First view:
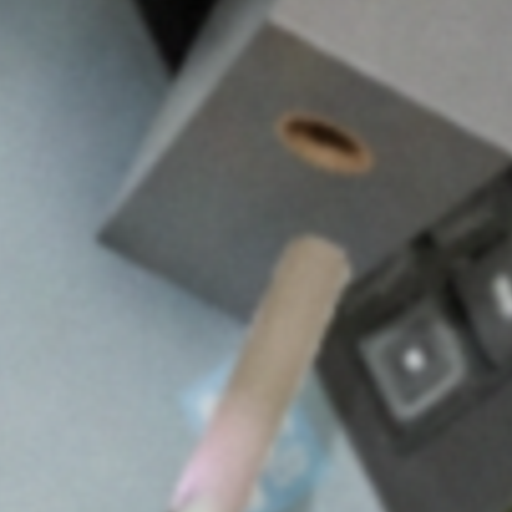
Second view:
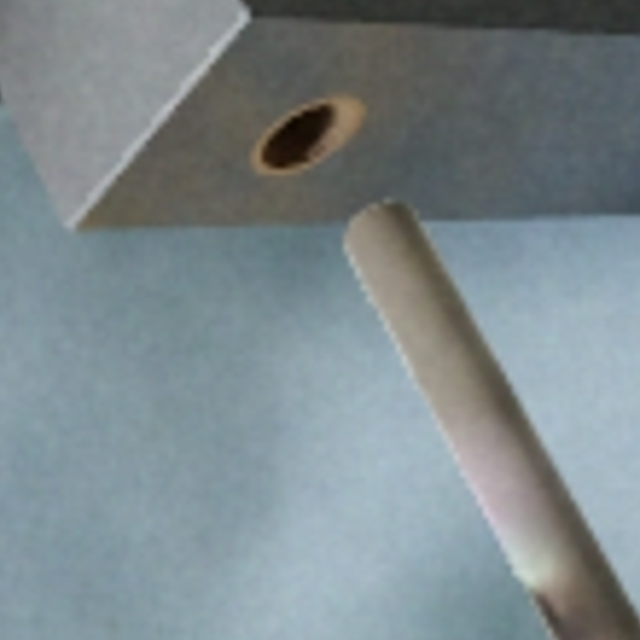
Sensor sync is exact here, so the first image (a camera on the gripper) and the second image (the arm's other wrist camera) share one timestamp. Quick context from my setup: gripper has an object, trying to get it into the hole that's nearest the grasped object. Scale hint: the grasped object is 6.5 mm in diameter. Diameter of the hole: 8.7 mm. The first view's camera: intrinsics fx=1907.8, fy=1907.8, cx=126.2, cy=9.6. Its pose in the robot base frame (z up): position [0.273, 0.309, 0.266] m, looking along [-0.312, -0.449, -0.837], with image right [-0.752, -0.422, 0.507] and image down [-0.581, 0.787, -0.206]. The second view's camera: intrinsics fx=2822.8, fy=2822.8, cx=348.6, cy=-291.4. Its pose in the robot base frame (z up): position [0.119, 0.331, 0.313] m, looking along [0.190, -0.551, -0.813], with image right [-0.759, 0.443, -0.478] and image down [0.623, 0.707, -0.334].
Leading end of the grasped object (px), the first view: (322, 249)
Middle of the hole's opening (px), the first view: (324, 144)
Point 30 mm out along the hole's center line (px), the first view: (205, 402)
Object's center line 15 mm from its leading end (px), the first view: (263, 382)
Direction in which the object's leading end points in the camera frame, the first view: [0.42, -0.78, 0.46]
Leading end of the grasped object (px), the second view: (373, 218)
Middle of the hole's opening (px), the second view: (307, 136)
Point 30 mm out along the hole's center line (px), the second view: (474, 438)
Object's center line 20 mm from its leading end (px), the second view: (487, 428)
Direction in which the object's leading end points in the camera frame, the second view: [-0.43, -0.70, 0.56]
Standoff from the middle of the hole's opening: 11.4 mm
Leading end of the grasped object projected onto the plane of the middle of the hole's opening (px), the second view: (311, 106)
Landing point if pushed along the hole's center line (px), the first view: (365, 154)

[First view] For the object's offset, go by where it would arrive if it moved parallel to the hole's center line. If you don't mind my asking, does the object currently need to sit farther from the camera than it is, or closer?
farther

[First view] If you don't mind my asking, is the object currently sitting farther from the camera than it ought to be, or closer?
closer

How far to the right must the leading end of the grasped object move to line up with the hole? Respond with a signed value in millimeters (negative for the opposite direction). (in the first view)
-4.2

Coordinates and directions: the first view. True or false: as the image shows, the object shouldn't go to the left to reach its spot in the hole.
False

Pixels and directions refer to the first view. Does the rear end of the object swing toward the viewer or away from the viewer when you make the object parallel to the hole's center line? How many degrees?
1° away

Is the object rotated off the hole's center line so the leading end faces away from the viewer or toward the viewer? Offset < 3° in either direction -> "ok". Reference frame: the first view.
ok
